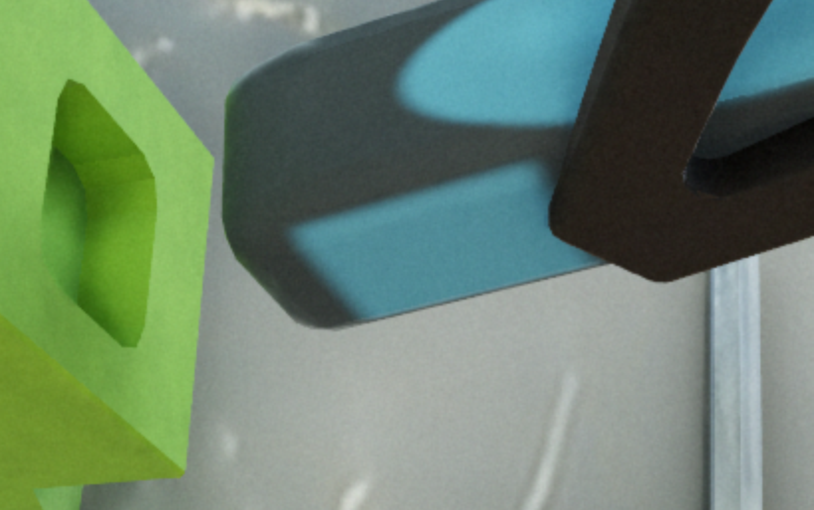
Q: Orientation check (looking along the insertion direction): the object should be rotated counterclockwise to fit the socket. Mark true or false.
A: True

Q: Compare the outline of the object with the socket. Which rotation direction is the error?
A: Clockwise

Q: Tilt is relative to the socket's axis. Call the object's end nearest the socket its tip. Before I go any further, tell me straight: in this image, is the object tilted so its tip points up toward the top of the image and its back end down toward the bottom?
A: No

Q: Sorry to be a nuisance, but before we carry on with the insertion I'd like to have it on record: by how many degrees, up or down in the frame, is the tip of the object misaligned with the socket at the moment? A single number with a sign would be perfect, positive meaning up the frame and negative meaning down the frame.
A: -7°

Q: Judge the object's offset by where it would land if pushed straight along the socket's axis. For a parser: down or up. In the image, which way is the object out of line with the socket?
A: down

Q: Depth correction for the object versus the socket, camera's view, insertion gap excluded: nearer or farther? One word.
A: nearer

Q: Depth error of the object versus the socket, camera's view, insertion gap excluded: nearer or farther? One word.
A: farther

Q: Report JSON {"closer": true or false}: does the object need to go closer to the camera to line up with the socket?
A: {"closer": true}

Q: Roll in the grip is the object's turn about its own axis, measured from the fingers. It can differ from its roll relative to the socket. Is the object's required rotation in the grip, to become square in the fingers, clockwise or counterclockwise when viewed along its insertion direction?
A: Clockwise

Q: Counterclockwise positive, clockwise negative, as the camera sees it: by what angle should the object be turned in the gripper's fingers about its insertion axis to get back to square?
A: -12°

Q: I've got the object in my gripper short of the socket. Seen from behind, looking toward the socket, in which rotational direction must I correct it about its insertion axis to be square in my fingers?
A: Clockwise
